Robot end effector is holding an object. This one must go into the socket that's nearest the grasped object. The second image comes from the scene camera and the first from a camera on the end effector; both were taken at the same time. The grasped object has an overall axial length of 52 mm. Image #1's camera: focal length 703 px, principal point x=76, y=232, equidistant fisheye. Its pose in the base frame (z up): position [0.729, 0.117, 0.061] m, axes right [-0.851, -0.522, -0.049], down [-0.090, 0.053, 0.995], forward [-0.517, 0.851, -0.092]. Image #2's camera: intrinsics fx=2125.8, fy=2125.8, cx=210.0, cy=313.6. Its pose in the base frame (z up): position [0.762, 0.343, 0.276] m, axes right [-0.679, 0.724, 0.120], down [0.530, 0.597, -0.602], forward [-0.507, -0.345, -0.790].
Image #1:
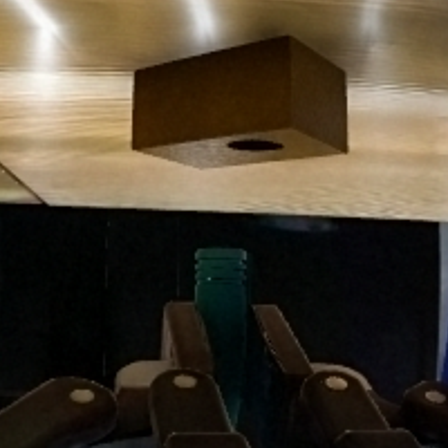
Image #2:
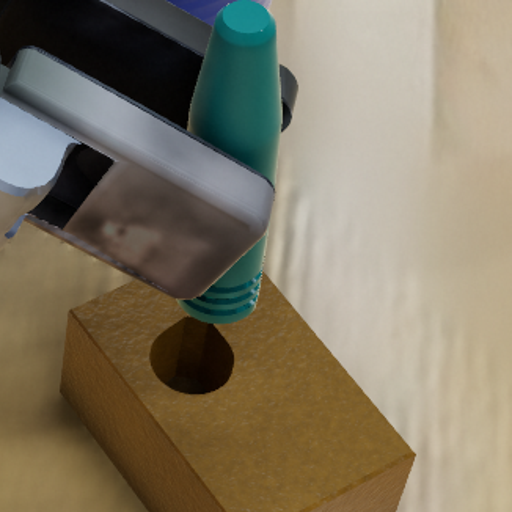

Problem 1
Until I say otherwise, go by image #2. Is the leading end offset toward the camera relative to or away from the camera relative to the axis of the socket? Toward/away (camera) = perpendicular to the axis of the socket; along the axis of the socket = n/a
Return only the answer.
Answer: toward
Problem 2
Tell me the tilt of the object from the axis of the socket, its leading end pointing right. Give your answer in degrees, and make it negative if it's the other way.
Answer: 3
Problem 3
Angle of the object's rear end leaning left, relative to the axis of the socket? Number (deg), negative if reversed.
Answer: 3
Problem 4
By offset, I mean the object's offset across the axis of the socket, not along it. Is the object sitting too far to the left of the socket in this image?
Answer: No
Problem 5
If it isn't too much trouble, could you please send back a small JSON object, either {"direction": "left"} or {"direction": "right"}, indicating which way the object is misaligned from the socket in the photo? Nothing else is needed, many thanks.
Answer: {"direction": "right"}
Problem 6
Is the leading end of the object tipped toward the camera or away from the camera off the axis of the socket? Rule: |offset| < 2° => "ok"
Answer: ok
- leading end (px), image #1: x=223, y=250
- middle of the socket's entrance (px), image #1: x=256, y=145
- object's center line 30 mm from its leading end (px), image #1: x=219, y=375
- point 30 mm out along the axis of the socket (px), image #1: x=253, y=268
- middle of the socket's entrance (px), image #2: x=192, y=354
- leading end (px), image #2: x=217, y=288
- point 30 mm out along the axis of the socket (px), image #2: x=217, y=227
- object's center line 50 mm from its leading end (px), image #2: x=246, y=26
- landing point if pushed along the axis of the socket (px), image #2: x=196, y=395
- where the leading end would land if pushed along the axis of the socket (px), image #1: x=226, y=145
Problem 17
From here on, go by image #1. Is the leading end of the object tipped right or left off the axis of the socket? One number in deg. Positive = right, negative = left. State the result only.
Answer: -1
